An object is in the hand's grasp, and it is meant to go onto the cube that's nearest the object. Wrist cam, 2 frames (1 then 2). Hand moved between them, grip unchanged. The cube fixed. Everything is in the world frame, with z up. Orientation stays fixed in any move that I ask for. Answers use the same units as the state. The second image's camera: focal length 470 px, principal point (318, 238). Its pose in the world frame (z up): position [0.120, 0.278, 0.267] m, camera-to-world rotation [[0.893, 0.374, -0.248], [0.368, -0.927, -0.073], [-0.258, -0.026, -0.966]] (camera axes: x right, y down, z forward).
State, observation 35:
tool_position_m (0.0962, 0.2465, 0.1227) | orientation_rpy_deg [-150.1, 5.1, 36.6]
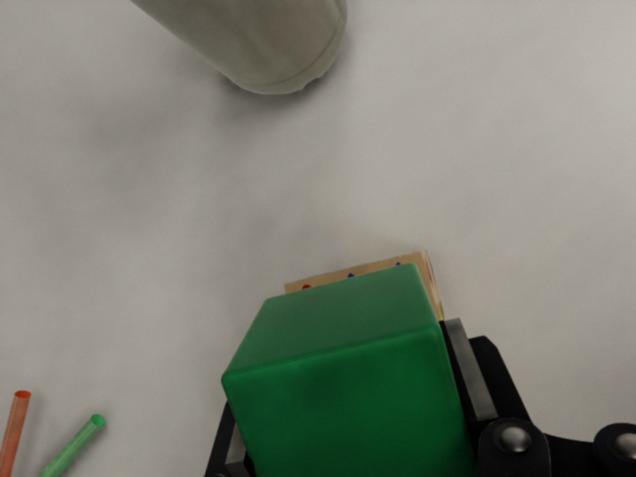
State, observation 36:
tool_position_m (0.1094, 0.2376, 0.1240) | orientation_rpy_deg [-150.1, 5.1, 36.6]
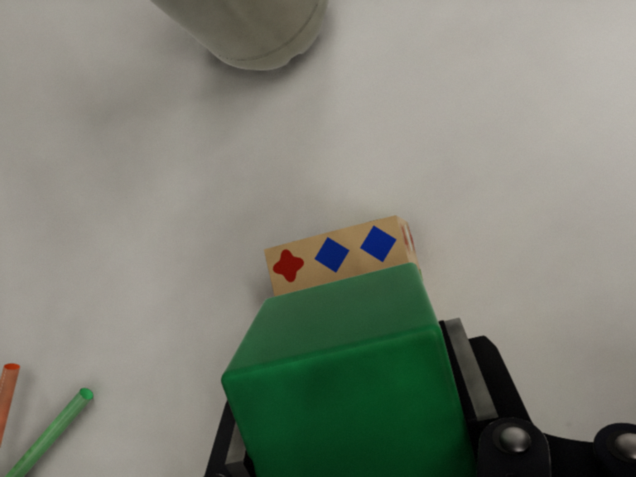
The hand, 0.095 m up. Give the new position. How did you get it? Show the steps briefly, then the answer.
Now at (0.1094, 0.2376, 0.1240)
Move by (0.0000, 0.0000, 0.0950)
x: 0.1094 + 0.0000 = 0.1094
y: 0.2376 + 0.0000 = 0.2376
z: 0.1240 + 0.0950 = 0.2190
So: (0.1094, 0.2376, 0.2190)
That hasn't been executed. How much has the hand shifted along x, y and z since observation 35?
(0.0132, -0.0089, 0.0013)
